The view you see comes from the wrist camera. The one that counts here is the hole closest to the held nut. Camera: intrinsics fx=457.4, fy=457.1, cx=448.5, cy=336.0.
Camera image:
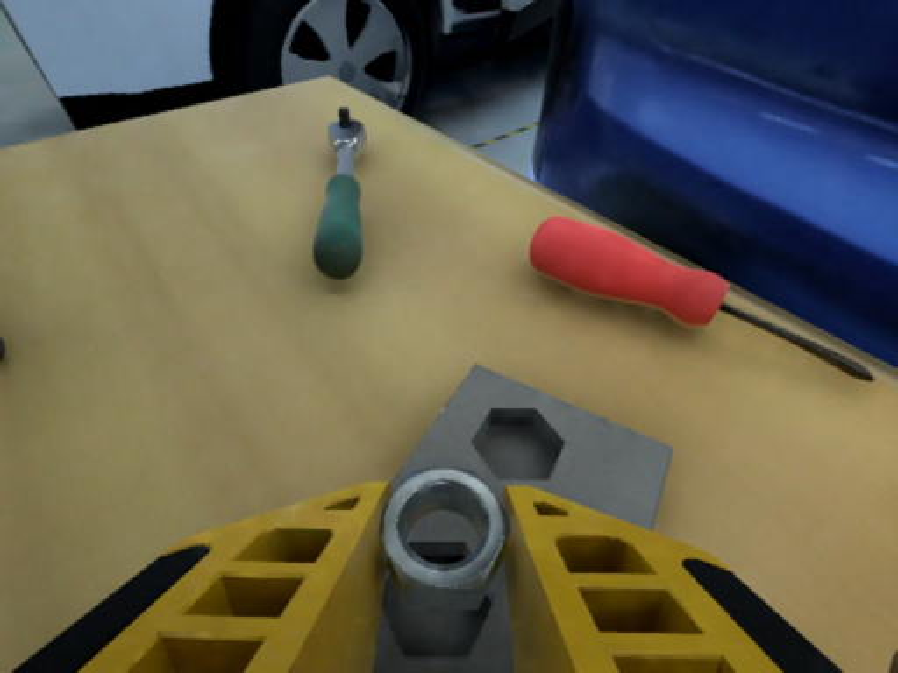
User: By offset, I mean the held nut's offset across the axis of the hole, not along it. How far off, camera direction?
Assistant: 2 mm too far from the camera.
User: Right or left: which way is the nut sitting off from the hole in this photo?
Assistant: right
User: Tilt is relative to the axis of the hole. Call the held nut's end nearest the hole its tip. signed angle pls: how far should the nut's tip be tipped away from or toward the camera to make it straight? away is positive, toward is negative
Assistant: +4°
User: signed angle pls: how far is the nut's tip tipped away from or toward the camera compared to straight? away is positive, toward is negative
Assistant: -4°
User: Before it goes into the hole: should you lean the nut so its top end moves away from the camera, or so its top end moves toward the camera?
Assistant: toward
